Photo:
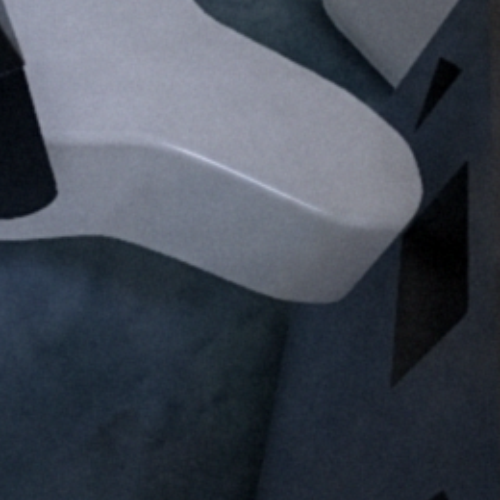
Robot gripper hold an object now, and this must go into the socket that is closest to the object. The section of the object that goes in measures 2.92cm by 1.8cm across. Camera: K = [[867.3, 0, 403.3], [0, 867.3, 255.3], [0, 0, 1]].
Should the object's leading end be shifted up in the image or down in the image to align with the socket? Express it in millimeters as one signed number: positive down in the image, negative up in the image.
3.2
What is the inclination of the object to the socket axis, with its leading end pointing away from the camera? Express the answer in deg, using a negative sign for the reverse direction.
0
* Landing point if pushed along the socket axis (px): (426, 244)
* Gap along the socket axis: 5.8 mm
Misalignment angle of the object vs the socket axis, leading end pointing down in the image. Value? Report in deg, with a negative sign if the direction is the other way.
1
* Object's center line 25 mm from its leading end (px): (242, 154)
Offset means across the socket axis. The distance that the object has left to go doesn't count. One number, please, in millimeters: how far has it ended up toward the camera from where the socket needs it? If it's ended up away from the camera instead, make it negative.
-6.1 mm
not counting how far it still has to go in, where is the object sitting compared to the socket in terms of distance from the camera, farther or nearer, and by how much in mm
farther, 6.1 mm
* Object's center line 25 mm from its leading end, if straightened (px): (240, 157)
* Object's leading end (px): (393, 229)
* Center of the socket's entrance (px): (430, 269)
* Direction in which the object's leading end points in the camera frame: [0.85, 0.41, 0.34]
